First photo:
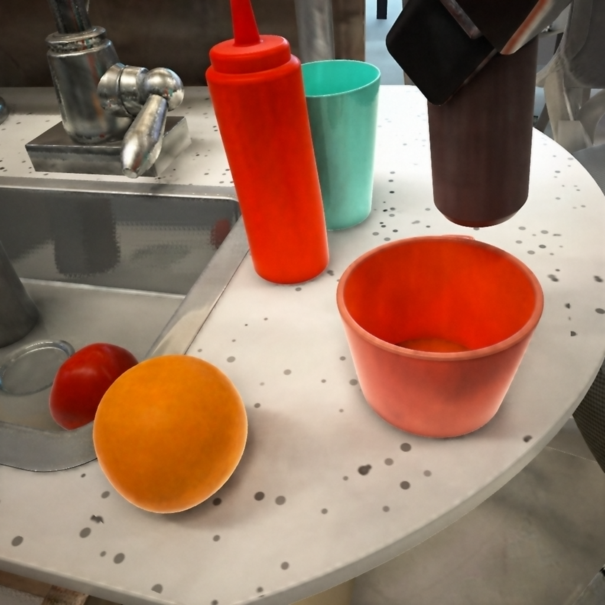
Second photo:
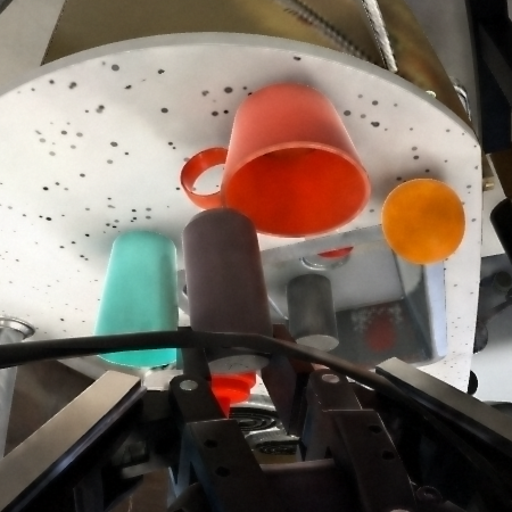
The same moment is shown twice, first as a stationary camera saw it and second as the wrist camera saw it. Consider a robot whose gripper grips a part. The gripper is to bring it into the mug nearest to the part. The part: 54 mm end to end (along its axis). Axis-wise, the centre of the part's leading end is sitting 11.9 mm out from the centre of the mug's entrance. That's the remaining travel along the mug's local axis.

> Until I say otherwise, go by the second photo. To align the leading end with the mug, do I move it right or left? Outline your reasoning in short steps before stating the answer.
Leading end at (217, 224), mug at (296, 196)
Gap along the axis ≈ 11.9 mm
Pushed straight in, it lands at (217, 199)
Its miss has a component of 79.0 px left
Scale that way ≈ 2.61 px/mm
Offset = 79.0 / 2.61 = 30.3 mm
So: right
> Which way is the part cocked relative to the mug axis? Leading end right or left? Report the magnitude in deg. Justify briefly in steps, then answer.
Leading end at (217, 224)
50 mm back along its center line: (234, 353)
If it were straight, that would be at (216, 351)
The difference has a component of 17.5 px right
At about 3.04 px/mm, that's 17.5 / 3.04 = 5.8 mm
Its tail end leans asin(5.8 / 50) = 7° that way, so its leading end points left
So: left, 7°
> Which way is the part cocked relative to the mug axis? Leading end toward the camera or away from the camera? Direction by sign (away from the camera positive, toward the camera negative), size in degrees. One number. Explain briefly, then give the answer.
If it were straight, the part would be seen about 54° from end-on
It's seen about 58° from end-on
Its tail end leans 58 - 54 = 4° away from the camera, so its leading end points toward the camera
So: -4
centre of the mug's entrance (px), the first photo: (435, 288)
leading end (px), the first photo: (479, 205)
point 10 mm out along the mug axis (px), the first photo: (437, 260)
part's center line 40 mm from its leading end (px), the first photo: (479, 77)
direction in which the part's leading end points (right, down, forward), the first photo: [0.21, 0.72, 0.66]
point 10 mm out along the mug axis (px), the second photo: (298, 217)
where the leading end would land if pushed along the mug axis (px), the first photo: (475, 238)
